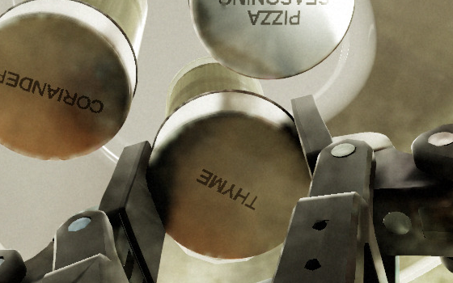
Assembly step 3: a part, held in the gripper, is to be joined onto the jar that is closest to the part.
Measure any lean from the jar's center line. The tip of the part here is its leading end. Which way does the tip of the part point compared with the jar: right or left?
Right

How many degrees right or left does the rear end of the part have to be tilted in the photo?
5° right.

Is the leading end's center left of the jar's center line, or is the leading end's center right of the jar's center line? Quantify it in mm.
2.8 mm right

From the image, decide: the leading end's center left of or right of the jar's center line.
right

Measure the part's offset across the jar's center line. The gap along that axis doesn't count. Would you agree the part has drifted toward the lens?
Yes

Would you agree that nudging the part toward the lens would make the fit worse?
Yes

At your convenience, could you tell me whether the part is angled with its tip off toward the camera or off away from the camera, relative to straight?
Away
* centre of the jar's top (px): (226, 213)
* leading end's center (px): (230, 163)
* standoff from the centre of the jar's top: 5.3 mm
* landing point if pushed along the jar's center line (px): (228, 153)
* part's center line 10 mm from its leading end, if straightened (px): (232, 182)
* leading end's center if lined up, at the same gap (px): (227, 224)
